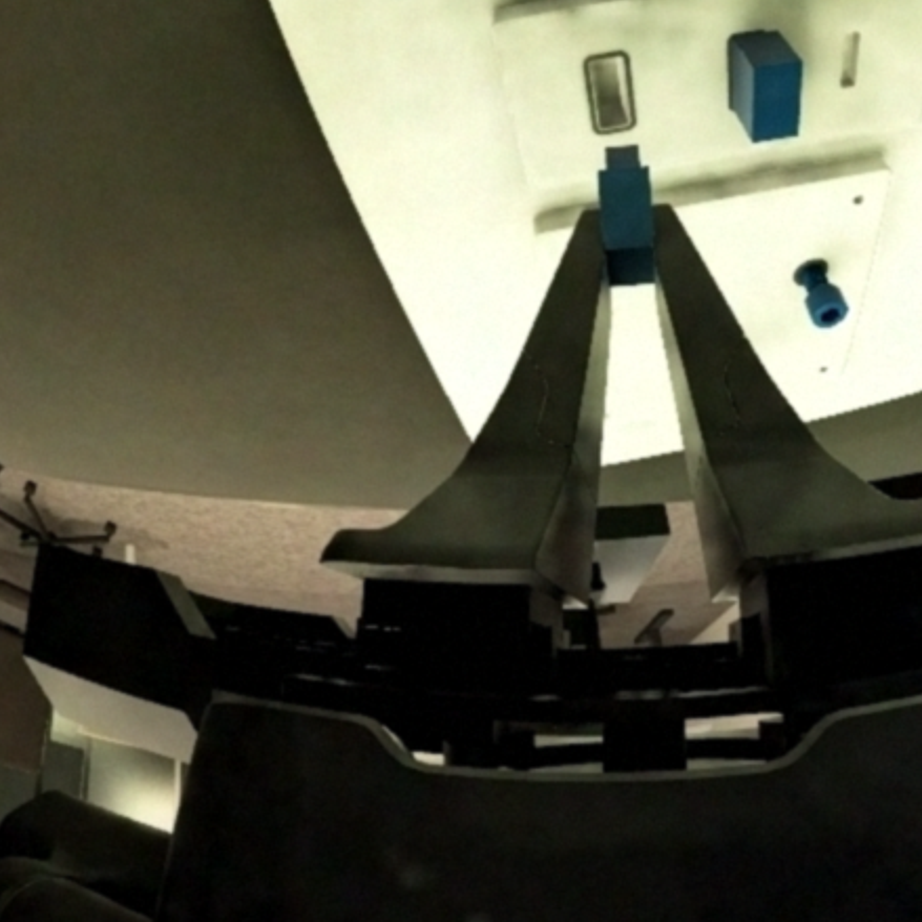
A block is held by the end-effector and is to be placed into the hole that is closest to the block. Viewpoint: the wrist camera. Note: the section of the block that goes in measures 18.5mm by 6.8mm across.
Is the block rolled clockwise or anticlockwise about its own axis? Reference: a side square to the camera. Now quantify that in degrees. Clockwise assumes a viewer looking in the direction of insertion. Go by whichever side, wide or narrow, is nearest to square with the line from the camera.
Anticlockwise, 2 degrees

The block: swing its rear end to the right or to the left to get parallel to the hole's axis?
Right

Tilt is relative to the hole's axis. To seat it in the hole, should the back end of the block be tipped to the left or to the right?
right

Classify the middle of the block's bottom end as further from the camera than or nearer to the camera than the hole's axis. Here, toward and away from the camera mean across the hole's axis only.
Further

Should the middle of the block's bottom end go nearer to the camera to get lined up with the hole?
Yes

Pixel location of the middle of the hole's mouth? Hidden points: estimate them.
(610, 94)

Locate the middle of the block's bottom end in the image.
(625, 181)

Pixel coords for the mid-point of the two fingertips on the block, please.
(623, 222)

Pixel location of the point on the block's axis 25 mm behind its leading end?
(631, 264)

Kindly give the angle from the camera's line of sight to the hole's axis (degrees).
32 degrees

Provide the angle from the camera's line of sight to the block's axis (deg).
37 degrees

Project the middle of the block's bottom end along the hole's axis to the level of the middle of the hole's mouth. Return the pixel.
(602, 103)
